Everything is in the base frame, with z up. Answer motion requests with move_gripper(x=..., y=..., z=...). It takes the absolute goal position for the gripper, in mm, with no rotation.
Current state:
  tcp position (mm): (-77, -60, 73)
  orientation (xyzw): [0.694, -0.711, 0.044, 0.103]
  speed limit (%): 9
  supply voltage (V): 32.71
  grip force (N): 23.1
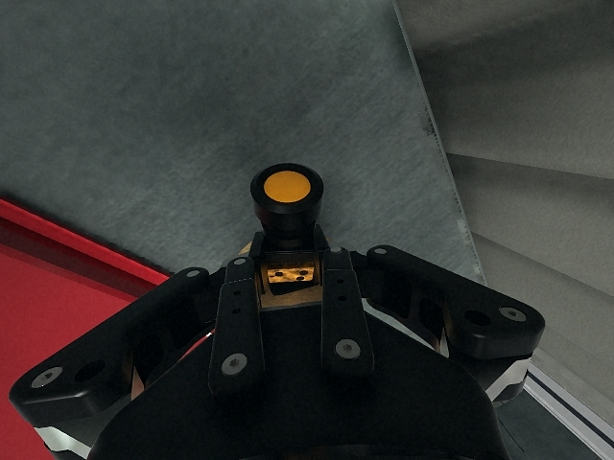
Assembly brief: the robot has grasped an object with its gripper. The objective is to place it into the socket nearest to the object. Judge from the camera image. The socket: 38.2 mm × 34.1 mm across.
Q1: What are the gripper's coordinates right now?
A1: (-77, -60, 73)
